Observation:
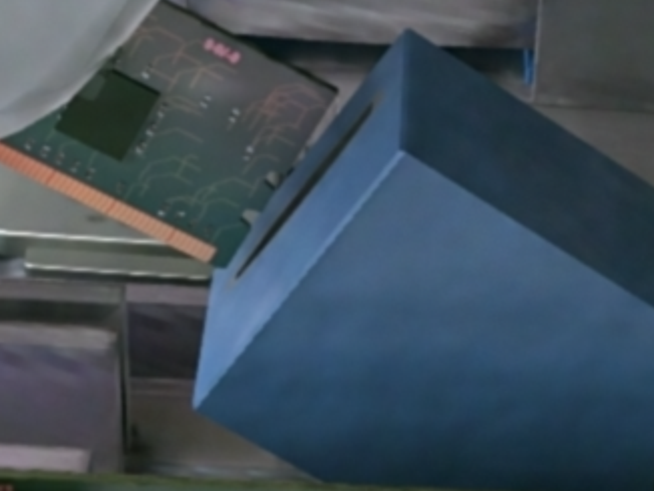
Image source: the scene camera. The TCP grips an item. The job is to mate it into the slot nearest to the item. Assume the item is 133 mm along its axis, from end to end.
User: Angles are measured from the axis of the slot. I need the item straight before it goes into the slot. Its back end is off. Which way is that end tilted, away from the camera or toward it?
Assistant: Away from the camera.
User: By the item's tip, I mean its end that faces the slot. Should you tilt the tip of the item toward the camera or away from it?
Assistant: away
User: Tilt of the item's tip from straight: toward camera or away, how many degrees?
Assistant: Toward, 2°
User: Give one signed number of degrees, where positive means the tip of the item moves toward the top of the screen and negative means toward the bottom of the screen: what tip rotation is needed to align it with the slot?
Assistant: -5
